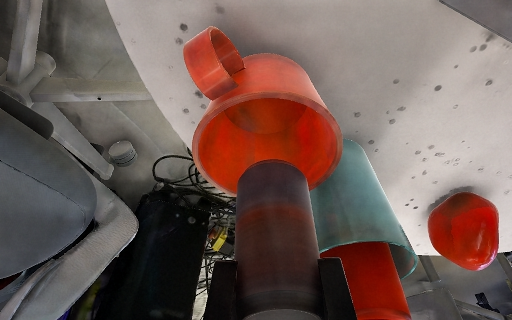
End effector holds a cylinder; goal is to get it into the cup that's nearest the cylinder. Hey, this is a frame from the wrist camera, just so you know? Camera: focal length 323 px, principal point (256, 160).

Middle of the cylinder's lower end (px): (271, 180)
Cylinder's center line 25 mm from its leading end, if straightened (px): (274, 235)
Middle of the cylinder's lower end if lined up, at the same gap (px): (267, 166)
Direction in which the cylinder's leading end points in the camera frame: [-0.01, -0.71, 0.71]
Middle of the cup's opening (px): (267, 156)
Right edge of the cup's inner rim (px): (336, 152)
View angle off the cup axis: 45°
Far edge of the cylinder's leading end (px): (272, 199)

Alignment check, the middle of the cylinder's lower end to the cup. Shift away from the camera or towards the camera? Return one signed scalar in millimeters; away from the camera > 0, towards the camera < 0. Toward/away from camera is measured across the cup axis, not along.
-8.0

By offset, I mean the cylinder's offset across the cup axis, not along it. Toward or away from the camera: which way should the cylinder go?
Toward the camera
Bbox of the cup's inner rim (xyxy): [198, 99, 337, 198]

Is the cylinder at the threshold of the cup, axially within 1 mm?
No
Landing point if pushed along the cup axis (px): (271, 170)
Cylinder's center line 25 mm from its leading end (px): (275, 235)
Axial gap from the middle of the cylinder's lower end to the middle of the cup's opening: 5.5 mm
